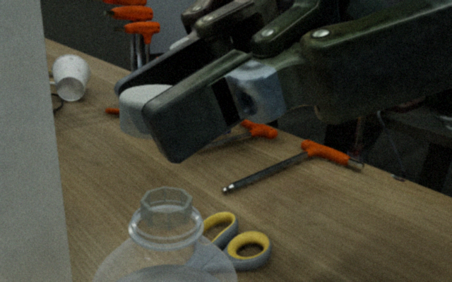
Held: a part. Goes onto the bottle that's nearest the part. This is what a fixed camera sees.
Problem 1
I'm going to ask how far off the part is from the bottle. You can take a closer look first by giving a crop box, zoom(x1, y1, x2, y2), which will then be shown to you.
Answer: zoom(100, 70, 290, 260)
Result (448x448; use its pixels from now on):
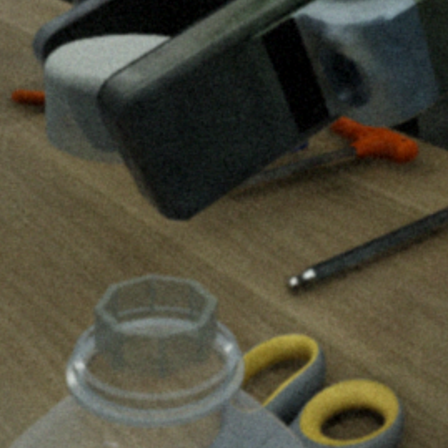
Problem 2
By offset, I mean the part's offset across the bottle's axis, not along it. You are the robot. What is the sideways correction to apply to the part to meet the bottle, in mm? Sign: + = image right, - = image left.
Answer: +3.2 mm
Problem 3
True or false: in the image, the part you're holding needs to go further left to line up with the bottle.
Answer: False
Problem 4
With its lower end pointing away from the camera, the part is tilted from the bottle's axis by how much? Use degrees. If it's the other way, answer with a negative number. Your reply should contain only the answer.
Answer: 1
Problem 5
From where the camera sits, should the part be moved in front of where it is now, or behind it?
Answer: behind
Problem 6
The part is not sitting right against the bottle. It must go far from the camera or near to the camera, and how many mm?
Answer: Far from the camera, by 4.9 mm.
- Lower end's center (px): (136, 130)
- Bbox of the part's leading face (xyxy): [47, 101, 223, 164]
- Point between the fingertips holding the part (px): (92, 124)
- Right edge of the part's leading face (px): (223, 130)
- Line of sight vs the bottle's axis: 59°
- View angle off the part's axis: 69°
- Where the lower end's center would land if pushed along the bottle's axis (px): (137, 320)
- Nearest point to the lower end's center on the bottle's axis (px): (157, 119)
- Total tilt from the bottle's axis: 1°
